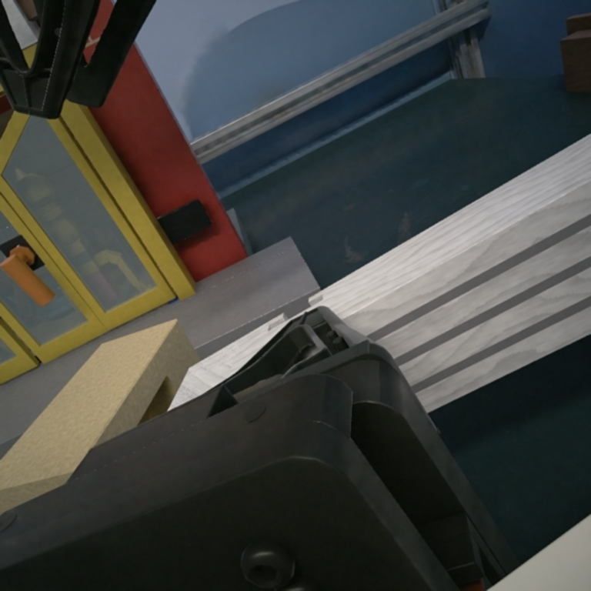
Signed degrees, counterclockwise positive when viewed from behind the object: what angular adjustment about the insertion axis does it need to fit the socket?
+4

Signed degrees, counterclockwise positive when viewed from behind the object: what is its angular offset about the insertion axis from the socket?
-4

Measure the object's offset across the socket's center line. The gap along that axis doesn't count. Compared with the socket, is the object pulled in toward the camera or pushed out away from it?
Pulled in

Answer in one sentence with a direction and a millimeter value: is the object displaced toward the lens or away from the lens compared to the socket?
It is displaced 10.2 mm toward the lens.

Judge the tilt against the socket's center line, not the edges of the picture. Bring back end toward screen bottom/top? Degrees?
Toward screen bottom, 12°

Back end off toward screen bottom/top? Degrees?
Toward screen top, 12°
